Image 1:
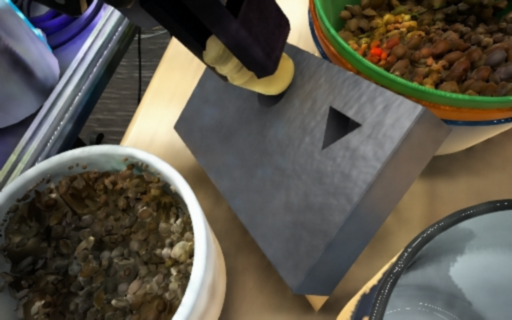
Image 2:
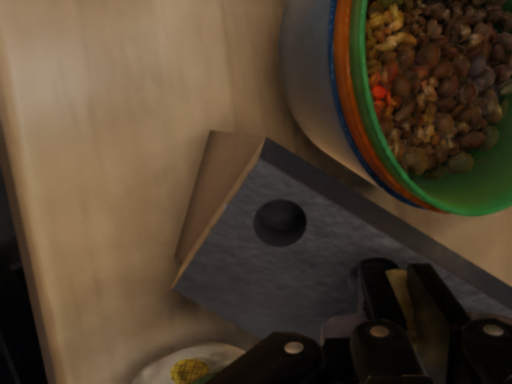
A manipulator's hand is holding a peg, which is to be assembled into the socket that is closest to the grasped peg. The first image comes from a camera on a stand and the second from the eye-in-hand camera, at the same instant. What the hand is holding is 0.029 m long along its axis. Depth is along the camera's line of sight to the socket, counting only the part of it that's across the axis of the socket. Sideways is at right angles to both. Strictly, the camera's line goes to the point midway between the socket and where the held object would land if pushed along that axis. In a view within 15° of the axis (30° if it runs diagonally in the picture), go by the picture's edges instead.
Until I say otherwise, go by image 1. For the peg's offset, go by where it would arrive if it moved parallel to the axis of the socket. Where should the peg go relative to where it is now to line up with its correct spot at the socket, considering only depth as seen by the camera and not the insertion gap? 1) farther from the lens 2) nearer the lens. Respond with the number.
1
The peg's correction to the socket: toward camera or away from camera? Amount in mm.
Away from camera, 4 mm.
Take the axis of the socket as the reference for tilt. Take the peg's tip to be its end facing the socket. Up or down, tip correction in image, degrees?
Down 7°
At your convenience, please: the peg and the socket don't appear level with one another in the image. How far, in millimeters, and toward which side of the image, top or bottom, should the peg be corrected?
Toward the bottom, 4 mm
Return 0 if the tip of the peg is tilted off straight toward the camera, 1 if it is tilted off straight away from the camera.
1
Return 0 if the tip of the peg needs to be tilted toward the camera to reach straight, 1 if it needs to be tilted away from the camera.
0
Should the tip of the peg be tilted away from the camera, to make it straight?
No
